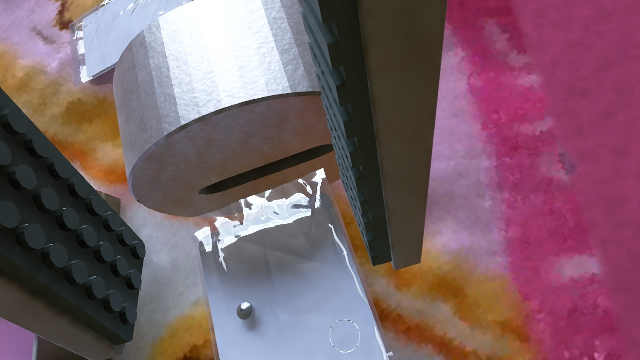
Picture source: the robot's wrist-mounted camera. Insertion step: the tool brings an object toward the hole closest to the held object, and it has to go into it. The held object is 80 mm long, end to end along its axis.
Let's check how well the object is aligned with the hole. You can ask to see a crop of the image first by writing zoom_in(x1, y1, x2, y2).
zoom_in(70, 50, 380, 360)
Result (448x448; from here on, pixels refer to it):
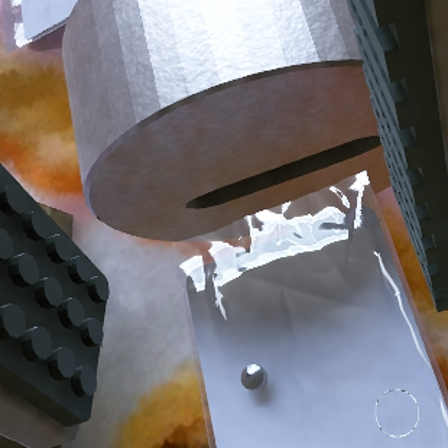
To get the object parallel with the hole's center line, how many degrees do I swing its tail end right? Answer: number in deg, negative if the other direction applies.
0.0
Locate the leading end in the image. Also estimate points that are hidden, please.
[268, 207]
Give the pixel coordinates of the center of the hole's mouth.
[285, 173]
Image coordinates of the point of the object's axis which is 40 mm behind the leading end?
[329, 436]
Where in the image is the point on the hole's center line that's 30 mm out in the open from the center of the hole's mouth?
[331, 331]
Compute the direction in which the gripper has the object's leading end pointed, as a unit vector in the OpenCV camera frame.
[-0.30, -0.86, 0.42]
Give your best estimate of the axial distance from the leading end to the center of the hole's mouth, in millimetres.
5.4 mm
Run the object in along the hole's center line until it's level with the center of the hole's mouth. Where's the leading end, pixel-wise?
[260, 180]
